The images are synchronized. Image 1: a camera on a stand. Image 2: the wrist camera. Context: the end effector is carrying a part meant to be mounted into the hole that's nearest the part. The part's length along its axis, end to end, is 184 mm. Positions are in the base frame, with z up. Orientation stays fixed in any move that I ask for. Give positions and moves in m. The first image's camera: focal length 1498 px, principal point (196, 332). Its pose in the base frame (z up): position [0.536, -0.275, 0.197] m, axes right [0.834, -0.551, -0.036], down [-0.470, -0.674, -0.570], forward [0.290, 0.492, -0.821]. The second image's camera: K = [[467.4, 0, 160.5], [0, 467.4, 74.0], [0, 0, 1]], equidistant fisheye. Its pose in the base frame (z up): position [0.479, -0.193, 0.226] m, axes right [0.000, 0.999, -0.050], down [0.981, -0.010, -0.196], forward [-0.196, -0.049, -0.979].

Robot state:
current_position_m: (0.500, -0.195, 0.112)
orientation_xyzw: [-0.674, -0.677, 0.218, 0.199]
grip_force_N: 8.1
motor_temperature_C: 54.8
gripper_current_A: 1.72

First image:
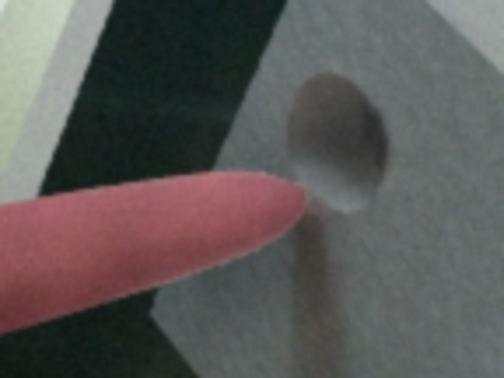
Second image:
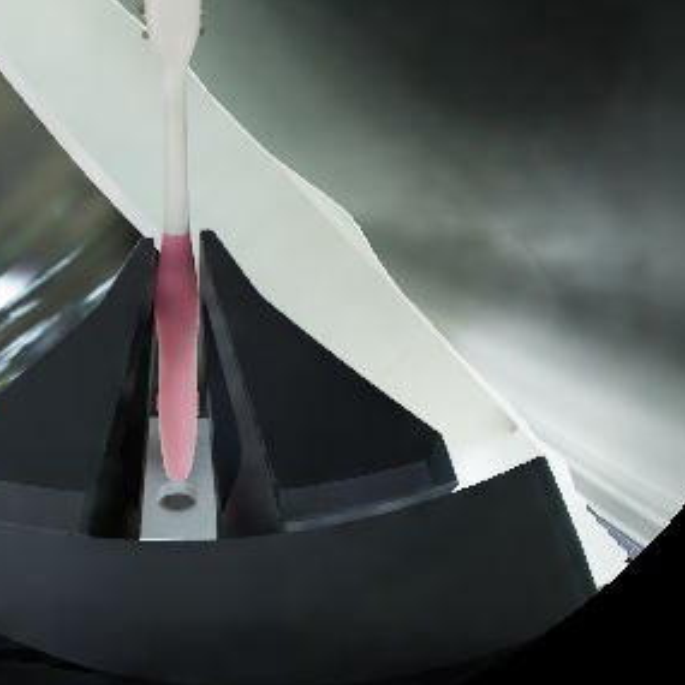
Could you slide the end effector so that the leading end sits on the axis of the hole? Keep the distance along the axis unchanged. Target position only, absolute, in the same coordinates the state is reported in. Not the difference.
(0.503, -0.195, 0.118)
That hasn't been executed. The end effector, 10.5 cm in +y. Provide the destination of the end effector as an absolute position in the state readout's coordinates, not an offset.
(0.500, -0.090, 0.112)
